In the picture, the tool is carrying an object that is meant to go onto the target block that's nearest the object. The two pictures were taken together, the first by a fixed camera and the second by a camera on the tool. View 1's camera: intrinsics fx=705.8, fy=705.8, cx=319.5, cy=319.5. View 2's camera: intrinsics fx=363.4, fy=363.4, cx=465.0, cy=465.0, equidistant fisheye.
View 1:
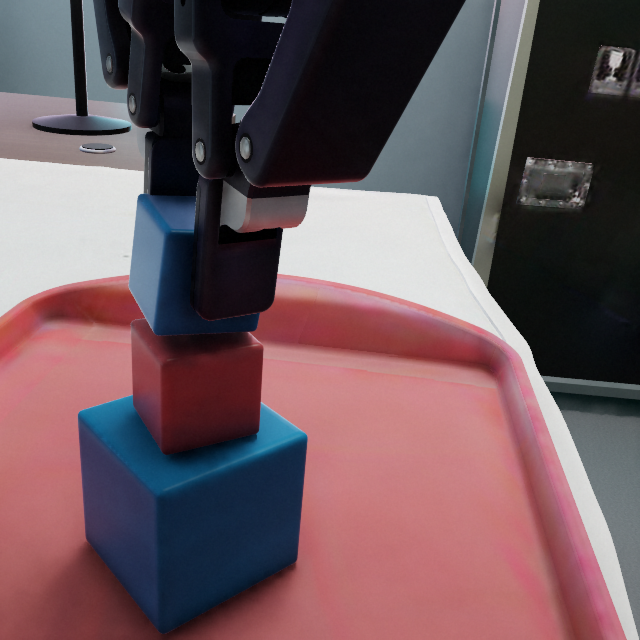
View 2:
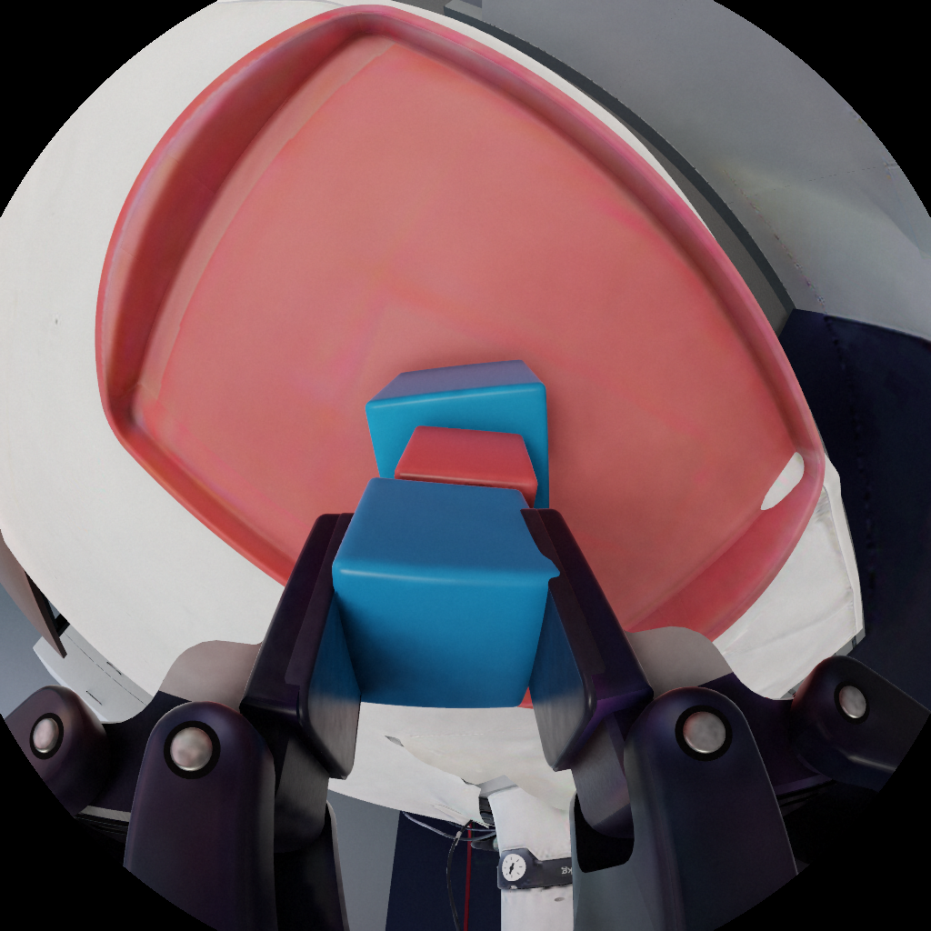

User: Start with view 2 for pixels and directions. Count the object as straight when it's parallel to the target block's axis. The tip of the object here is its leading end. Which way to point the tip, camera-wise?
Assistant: Toward the camera.

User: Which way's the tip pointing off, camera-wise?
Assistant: Away from the camera.

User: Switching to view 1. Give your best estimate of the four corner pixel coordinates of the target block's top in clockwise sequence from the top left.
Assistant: (129,318), (223,305), (265,344), (162,362)

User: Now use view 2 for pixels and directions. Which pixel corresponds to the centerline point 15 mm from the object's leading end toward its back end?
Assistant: (440,594)

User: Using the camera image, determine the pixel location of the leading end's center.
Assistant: (439,547)

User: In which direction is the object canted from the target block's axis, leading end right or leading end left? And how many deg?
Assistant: left, 5 deg

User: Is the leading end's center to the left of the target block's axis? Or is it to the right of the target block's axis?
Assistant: left

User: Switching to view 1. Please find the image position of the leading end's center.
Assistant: (191,310)

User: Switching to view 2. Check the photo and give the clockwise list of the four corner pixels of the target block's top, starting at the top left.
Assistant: (392,469), (540,482), (517,589), (395,579)

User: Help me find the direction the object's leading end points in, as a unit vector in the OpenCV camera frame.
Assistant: [-0.07, -0.33, 0.94]

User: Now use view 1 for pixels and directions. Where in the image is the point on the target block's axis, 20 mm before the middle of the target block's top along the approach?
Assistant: (196,263)

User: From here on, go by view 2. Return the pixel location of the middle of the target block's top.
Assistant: (461,536)

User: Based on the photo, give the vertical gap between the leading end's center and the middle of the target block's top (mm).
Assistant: 4.5 mm

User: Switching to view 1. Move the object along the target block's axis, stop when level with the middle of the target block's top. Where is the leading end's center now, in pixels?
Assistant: (191,325)

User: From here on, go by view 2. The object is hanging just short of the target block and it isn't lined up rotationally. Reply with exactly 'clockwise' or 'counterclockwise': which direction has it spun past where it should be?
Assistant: clockwise

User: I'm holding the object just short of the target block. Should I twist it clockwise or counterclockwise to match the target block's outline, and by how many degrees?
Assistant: Counterclockwise, 2 degrees.

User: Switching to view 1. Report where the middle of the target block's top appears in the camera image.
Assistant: (196,331)

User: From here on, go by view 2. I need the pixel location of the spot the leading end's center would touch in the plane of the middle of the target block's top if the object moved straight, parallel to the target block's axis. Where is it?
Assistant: (441,534)

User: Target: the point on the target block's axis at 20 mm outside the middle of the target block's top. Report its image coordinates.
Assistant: (456,604)

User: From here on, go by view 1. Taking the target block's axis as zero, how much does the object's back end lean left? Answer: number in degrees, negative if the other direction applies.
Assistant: -7

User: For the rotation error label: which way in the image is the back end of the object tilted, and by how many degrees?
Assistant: Right, 7°

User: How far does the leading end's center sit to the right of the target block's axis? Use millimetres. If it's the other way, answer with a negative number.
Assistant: -1.4

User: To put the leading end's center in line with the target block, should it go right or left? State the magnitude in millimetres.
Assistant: right, 1.4 mm
